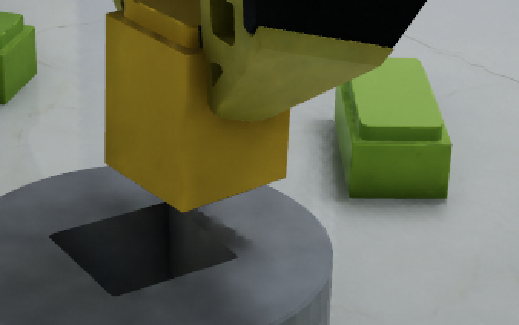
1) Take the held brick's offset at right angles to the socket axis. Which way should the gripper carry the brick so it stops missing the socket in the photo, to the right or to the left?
It should carry it to the left.
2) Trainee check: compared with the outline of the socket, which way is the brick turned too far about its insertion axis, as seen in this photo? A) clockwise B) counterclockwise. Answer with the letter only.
B
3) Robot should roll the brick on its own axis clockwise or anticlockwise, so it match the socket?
clockwise
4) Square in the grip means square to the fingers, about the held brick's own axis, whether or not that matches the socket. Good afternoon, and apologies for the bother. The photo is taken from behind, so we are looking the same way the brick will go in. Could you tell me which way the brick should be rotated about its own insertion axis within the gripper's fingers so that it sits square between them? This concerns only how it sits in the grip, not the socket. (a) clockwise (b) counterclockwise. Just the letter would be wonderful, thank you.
a
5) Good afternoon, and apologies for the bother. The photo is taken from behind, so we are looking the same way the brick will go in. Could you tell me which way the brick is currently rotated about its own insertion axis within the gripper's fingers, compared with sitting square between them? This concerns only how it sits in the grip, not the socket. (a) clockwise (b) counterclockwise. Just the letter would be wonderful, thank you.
b
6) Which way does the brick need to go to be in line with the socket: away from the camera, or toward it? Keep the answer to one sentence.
It needs to go toward the camera.
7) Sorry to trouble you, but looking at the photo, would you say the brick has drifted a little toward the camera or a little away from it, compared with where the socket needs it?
away
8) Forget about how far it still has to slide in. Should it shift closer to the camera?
Yes
